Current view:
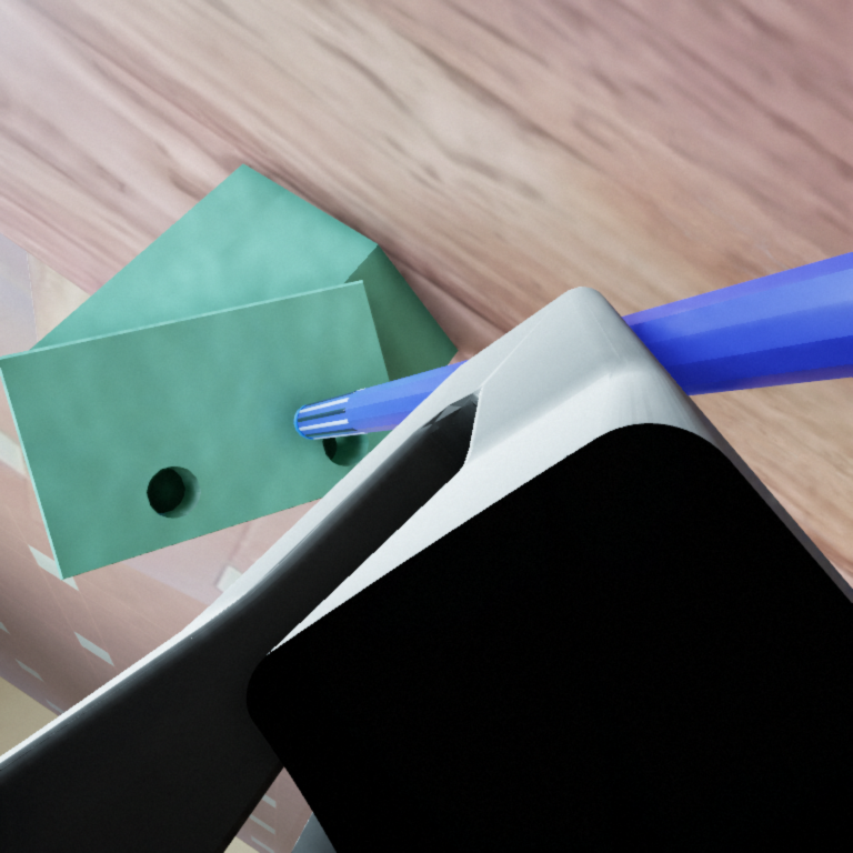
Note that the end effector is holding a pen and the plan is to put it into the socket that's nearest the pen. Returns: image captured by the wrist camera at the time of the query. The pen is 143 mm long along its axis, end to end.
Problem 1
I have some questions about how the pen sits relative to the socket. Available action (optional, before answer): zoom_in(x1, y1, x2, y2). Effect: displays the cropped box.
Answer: zoom_in(240, 320, 460, 540)
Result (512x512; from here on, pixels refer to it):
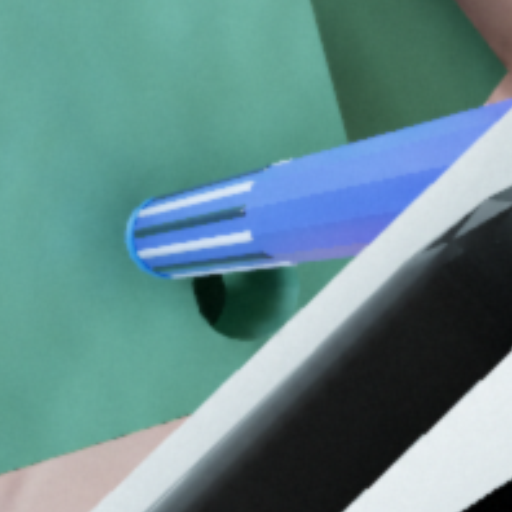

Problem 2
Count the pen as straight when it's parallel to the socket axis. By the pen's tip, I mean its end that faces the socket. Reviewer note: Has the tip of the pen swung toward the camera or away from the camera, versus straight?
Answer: The tip has swung 3° away from the camera.

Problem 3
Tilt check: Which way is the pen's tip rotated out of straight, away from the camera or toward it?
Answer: The tip is rotated 3° away from the camera.

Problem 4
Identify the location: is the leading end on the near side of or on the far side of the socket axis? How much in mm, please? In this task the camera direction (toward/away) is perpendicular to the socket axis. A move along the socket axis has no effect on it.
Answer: near side, 7.3 mm

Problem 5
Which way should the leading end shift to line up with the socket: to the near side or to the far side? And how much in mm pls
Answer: far side, 7.3 mm

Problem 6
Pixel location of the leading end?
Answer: [162, 237]

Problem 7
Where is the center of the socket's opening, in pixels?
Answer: [246, 285]

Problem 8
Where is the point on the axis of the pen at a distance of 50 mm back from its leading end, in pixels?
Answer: [358, 199]

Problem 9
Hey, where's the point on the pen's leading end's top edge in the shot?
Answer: [156, 196]

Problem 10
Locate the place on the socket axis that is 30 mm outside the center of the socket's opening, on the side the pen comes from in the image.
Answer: [378, 271]

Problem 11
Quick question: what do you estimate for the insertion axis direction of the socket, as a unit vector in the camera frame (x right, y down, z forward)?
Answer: [-0.40, 0.05, 0.92]

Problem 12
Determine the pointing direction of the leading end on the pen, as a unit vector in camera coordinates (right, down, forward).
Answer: [-0.36, 0.04, 0.93]

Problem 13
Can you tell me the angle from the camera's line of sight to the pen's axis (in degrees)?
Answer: 13 deg

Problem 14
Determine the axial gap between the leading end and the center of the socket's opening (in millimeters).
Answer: 2.6 mm

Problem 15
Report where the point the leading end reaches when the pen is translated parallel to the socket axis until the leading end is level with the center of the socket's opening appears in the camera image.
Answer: [154, 239]

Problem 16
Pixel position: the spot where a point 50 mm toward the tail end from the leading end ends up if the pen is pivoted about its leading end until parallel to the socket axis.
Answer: [394, 192]

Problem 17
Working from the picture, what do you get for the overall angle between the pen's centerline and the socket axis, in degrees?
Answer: 3 deg
